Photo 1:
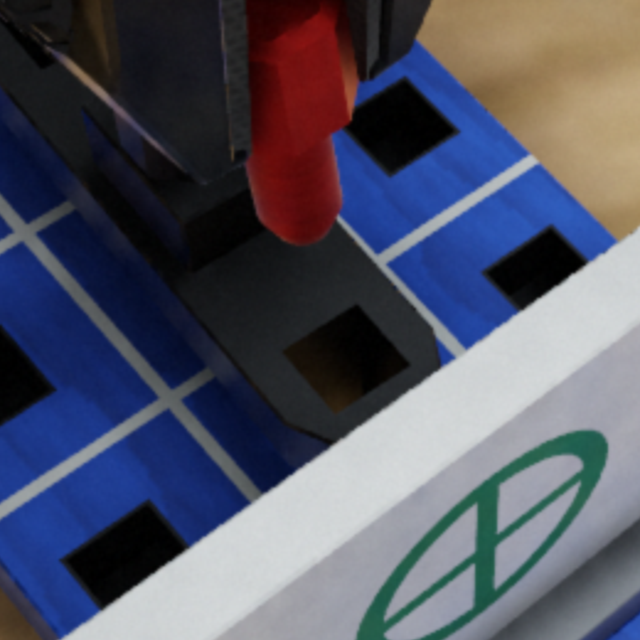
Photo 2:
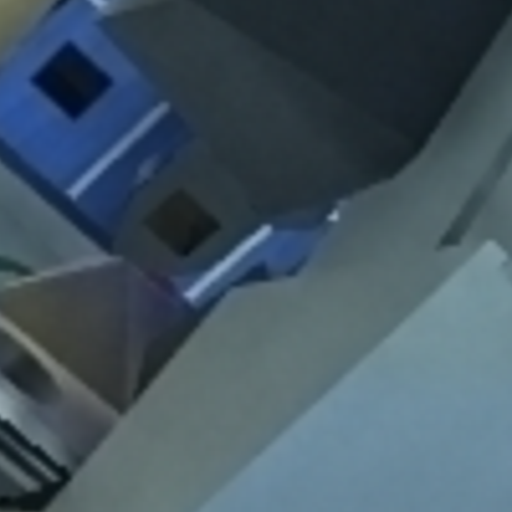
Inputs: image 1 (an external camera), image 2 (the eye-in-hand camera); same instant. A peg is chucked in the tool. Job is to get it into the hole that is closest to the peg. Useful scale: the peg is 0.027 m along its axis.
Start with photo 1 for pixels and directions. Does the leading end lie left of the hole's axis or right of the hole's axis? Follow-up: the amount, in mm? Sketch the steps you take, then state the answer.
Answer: Leading end at (304, 224), hole at (346, 358)
Gap along the axis ≈ 20.3 mm
Pushed straight in, it lands at (316, 354)
Its miss has a component of 29.7 px left
Scale that way ≈ 12.29 px/mm
Offset = 29.7 / 12.29 = 2.4 mm
Answer: Left, 2.4 mm
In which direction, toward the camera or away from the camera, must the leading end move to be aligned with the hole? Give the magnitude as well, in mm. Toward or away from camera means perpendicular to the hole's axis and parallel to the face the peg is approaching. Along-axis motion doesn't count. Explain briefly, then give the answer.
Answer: Photo 1: leading end at (304, 224), hole at (346, 358)
Photo 2: leading end at (156, 287), hole at (181, 223)
Let g be the gap along the axis, d the offset away from photo 1's camera, and s the offset to the right in photo 1
s ≈ -2.4 mm
In photo 1 it looks 10.4 mm out along the axis: 0.49 g + 0.87 d + 0.01 s = 10.4
In photo 2 it looks 7.9 mm out along the axis: 0.49 g - 0.43 d + 0.76 s = 7.9
Solving: g = 20.3 mm, d = 0.5 mm
Answer: Toward, 0.5 mm
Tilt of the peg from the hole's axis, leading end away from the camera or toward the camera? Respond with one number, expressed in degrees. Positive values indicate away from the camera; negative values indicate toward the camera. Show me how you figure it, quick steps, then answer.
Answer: Leading end at (304, 224)
20 mm back along its center line: (268, 55)
If it were straight, that would be at (289, 68)
The difference has a component of 14.8 px away from the camera
At about 11.65 px/mm, that's 14.8 / 11.65 = 1.3 mm
Its back end leans asin(1.3 / 20) = 4° that way, so its leading end points toward the camera
Answer: -4
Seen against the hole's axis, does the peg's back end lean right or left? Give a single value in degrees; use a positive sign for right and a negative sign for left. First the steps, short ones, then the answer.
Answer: Leading end at (304, 224)
20 mm back along its center line: (268, 55)
If it were straight, that would be at (289, 68)
The difference has a component of 19.6 px left
At about 15.05 px/mm, that's 19.6 / 15.05 = 1.3 mm
Its back end leans asin(1.3 / 20) = 4° that way, so its leading end points right
Answer: -4
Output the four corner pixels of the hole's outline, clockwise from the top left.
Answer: (280, 351), (357, 302), (411, 365), (335, 415)
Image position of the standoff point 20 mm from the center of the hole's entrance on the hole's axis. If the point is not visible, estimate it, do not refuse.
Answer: (337, 231)
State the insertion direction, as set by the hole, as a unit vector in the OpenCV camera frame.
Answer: [-0.16, 0.56, 0.81]
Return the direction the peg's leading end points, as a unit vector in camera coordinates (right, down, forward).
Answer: [-0.09, 0.60, 0.79]
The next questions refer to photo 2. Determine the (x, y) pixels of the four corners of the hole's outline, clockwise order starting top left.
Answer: (139, 221), (180, 186), (223, 226), (182, 260)
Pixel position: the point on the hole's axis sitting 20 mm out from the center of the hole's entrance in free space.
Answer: (156, 304)
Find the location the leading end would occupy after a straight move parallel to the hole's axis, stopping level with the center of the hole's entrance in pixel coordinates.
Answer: (181, 206)
